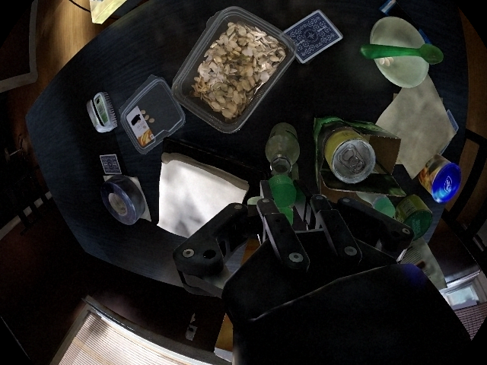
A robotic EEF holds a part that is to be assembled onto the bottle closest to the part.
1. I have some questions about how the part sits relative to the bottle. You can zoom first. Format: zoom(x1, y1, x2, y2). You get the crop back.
zoom(220, 110, 320, 210)
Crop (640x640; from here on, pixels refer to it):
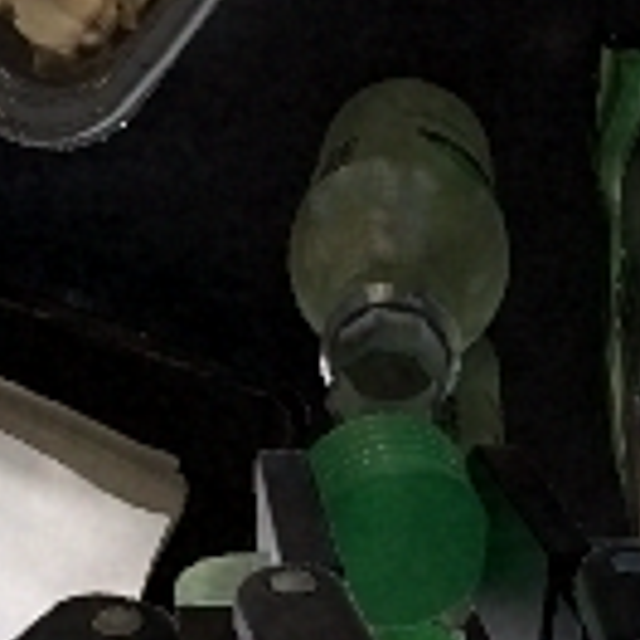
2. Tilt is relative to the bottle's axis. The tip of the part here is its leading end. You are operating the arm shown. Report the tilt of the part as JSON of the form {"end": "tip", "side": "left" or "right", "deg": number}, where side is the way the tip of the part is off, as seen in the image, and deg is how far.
{"end": "tip", "side": "left", "deg": 13}
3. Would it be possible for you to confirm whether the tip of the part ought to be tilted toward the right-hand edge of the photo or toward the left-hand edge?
It ought to be tilted toward the right-hand edge.
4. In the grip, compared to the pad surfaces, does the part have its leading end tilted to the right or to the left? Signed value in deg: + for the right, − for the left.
0
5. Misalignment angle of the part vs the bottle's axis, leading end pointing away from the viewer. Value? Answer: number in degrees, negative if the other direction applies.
1
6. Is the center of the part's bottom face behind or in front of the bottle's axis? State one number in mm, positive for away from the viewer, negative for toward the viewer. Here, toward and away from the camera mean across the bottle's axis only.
0.4
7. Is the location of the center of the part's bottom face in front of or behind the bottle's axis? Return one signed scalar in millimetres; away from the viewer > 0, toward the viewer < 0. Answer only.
0.4
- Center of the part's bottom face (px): (377, 489)
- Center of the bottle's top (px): (385, 396)
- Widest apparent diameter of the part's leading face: 174 px
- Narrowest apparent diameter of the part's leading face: 150 px
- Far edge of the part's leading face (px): (369, 564)
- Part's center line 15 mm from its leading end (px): (397, 543)
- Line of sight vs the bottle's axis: 25°
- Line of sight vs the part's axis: 31°
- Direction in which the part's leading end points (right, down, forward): [-0.01, -0.46, 0.89]
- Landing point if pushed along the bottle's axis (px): (387, 398)
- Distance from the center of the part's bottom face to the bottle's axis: 0.4 mm
